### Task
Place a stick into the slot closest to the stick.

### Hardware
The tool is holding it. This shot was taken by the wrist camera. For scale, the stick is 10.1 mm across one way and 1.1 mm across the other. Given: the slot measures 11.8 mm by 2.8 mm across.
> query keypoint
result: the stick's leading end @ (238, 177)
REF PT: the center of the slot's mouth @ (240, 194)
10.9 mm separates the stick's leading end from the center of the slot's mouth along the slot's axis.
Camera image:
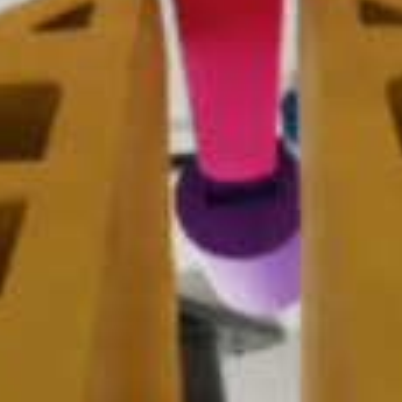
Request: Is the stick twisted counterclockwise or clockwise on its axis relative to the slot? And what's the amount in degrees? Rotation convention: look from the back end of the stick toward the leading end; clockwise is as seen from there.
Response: clockwise, 6°
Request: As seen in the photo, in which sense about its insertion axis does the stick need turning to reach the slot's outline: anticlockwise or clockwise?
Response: anticlockwise
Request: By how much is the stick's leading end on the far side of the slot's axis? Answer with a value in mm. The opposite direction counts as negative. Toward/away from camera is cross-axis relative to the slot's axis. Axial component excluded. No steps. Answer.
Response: -2
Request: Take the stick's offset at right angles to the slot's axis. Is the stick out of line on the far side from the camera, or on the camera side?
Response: On the camera side, 2 mm.
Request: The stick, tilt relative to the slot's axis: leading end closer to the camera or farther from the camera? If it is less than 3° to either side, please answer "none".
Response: none
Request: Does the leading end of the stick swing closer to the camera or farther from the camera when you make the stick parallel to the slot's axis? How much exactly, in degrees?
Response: closer, 2°
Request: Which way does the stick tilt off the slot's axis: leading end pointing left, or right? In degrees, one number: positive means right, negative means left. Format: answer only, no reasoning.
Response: -5
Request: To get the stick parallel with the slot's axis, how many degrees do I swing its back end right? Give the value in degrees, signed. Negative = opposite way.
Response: -5
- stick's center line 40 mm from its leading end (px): (229, 20)
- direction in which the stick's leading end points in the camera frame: [0.01, 0.43, 0.90]
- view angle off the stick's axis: 22°
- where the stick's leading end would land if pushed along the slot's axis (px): (246, 204)
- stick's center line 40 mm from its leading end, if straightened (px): (190, 18)
